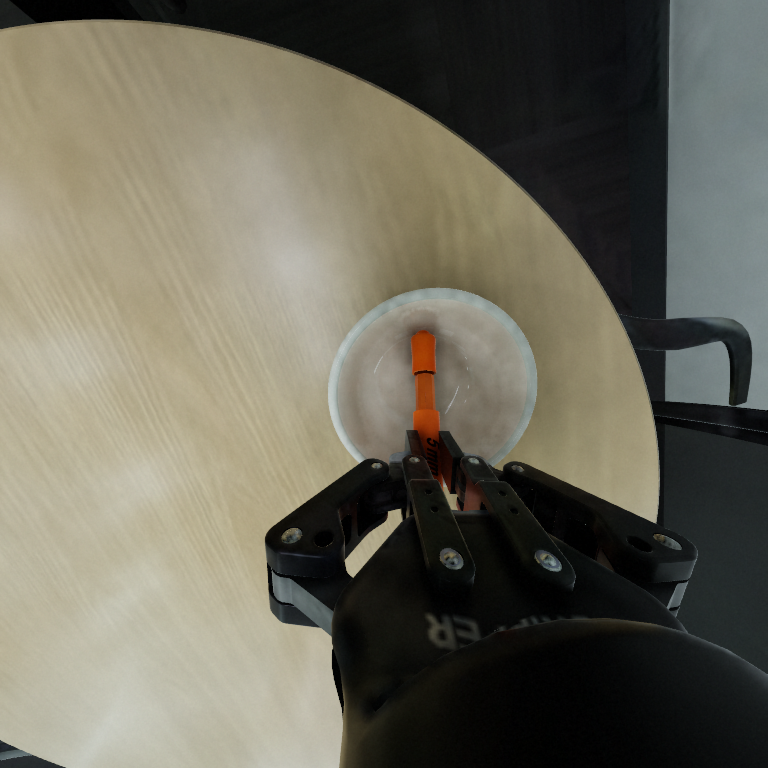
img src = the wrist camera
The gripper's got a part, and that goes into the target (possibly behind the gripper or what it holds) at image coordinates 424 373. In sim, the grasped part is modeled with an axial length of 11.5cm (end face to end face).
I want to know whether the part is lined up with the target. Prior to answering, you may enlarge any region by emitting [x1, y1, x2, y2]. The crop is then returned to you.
[370, 350, 470, 450]
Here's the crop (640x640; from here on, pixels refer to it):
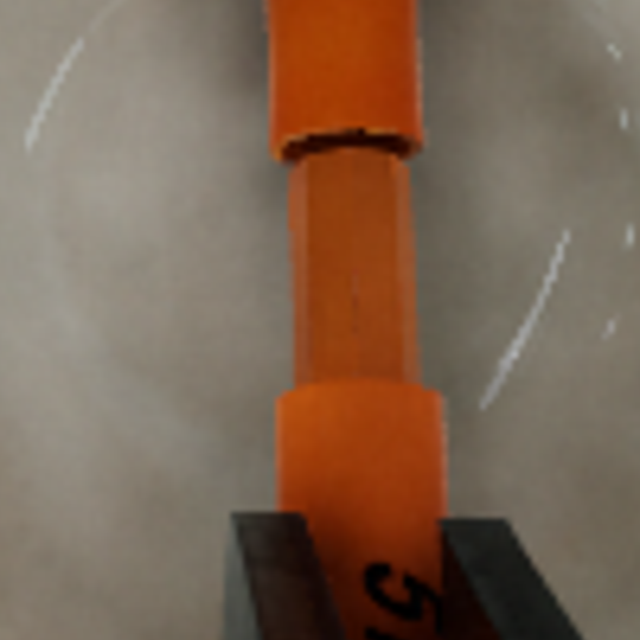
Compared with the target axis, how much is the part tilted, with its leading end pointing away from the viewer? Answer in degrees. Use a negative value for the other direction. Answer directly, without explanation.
6
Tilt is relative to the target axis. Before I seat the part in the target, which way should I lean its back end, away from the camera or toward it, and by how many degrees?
Away from the camera, by 6 degrees.
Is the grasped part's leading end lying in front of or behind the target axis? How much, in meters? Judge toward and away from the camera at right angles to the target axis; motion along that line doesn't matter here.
Hard to tell from this view: somewhere between 0.0050 m in front and 0.0050 m behind. I'd look again from closer, or from another side.
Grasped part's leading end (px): (349, 170)
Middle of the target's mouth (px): (346, 150)
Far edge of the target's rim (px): (346, 169)
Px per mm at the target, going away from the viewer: 2.6
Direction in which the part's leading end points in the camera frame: [0.03, -0.93, 0.36]
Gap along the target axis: 0.0025 m
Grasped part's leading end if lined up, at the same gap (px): (346, 171)
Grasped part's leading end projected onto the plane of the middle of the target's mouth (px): (348, 150)
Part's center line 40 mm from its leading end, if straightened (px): (359, 527)
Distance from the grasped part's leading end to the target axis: 0.0003 m
